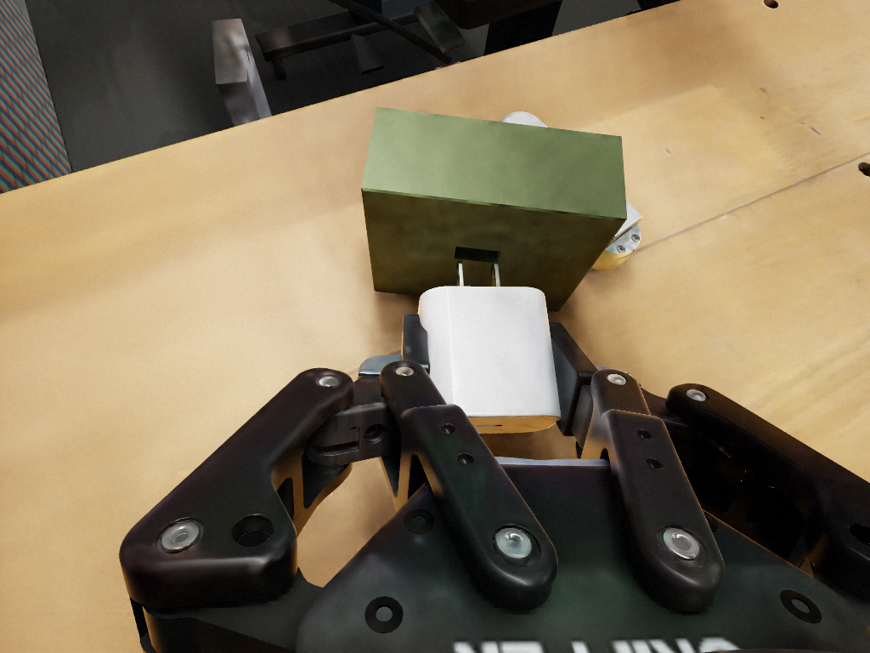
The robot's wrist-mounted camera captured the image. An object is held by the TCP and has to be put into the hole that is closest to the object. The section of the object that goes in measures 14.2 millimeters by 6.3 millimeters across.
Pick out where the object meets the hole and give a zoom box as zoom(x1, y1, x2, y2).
zoom(390, 200, 580, 390)
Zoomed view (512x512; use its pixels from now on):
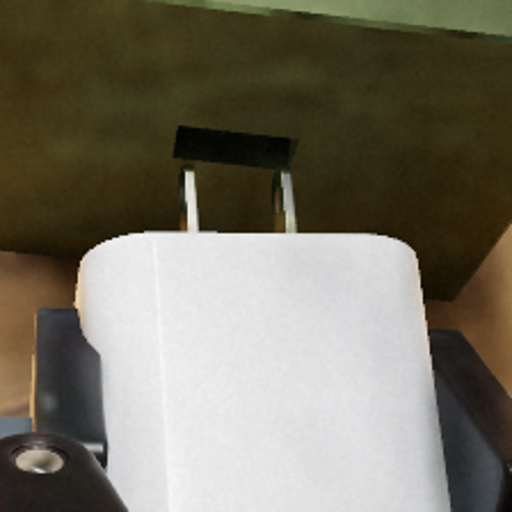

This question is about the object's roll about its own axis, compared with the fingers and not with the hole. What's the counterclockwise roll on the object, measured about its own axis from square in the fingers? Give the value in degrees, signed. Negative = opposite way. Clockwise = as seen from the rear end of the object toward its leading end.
+1

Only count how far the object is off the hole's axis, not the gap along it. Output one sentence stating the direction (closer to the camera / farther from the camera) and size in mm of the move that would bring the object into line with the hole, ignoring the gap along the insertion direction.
Move it 3.2 mm farther from the camera.

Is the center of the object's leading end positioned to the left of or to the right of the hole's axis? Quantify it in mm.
0.0 mm

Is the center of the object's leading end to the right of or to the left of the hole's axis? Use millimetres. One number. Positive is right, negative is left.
0.0

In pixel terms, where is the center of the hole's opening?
[234, 148]

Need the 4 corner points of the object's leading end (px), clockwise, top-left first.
[182, 158], [290, 160], [281, 183], [177, 181]

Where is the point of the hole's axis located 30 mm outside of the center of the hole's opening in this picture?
[219, 351]

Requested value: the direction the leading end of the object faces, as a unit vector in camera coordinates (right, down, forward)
[-0.03, -0.92, 0.39]

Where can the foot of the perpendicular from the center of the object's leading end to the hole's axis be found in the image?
[231, 183]

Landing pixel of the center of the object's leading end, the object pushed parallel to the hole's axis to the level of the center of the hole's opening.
[235, 136]

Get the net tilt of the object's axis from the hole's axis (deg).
7°
